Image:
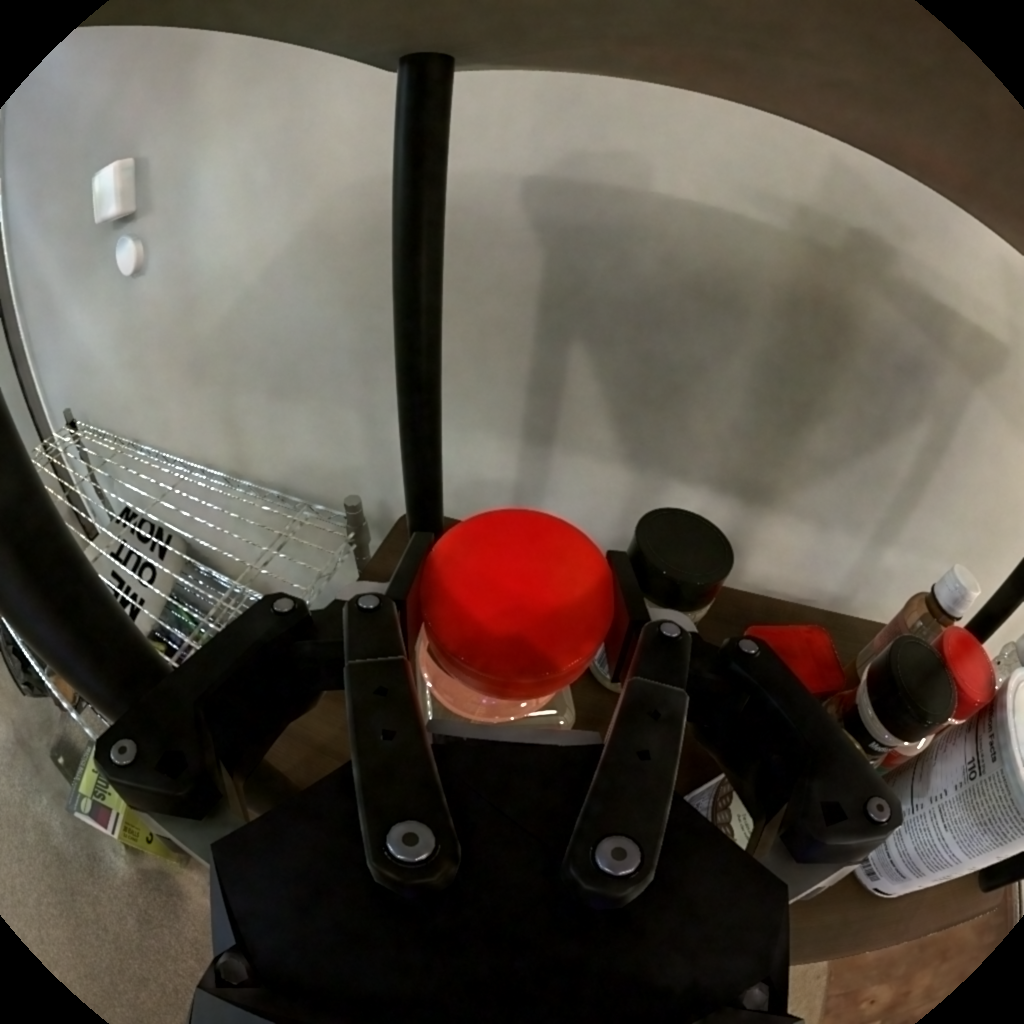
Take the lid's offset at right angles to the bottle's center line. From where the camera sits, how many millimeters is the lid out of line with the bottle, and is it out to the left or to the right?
5 mm, to the right
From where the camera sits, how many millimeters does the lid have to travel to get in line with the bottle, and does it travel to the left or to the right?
5 mm, to the left
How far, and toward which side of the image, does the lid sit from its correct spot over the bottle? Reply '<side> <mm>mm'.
right 5mm
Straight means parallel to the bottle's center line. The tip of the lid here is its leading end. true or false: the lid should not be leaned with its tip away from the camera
true
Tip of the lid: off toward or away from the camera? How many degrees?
Away, 9°
